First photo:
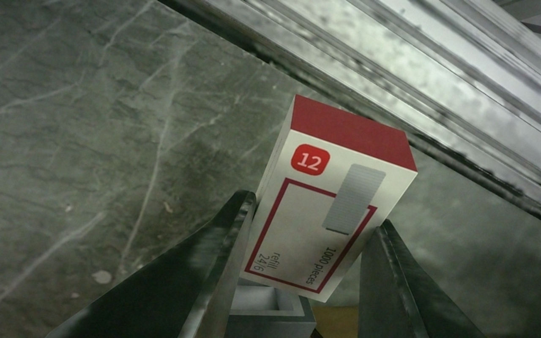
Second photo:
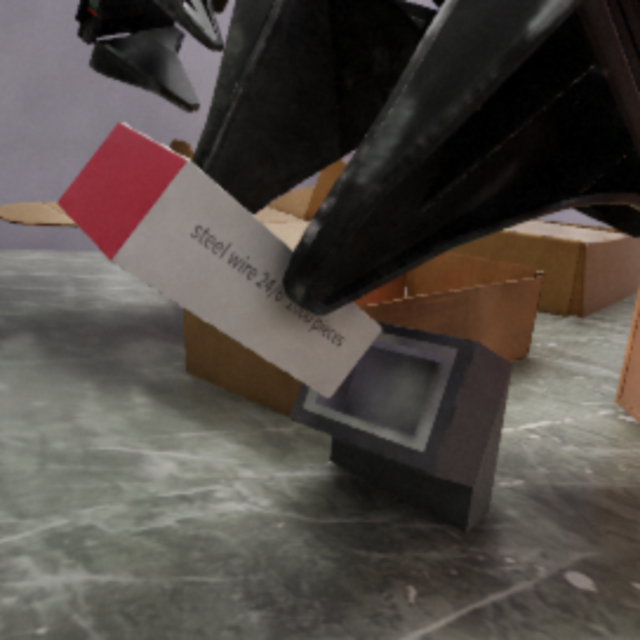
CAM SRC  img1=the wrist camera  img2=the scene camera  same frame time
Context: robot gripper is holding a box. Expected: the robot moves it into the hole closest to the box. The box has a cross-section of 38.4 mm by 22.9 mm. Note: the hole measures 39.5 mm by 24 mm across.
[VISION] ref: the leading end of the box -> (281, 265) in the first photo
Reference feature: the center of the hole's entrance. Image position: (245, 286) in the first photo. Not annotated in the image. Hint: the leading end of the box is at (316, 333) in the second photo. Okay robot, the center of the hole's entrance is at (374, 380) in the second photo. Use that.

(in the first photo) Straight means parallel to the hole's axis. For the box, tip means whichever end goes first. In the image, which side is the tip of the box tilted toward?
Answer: Left
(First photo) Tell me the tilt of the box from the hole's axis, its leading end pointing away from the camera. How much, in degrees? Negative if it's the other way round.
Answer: 7
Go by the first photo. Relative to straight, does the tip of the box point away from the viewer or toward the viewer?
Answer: away
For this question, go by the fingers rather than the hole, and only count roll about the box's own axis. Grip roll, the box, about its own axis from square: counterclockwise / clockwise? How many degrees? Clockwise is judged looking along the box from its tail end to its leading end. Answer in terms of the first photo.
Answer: Counterclockwise, 1°
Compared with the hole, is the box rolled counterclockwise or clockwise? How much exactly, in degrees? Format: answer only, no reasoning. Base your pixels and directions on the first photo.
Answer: Clockwise, 17°
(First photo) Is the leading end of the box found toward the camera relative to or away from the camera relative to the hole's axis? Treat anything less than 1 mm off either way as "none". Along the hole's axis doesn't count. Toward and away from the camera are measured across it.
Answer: Toward
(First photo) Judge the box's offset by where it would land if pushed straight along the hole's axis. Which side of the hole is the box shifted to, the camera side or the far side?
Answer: The camera side, 2.0 mm.
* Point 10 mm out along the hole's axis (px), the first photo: (252, 270)
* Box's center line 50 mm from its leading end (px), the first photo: (329, 174)
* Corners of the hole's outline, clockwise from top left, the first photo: (199, 263), (281, 268), (294, 310), (202, 308)
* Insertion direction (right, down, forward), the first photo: [-0.29, 0.83, 0.48]
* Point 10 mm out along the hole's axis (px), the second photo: (353, 371)
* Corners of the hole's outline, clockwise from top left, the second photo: (340, 331), (441, 355), (413, 438), (314, 403)
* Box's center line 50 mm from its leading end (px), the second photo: (182, 233)
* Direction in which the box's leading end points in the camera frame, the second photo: [0.54, 0.42, 0.73]
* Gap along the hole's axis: 20.6 mm
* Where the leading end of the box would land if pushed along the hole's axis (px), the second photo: (360, 354)
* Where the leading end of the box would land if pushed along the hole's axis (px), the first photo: (266, 299)
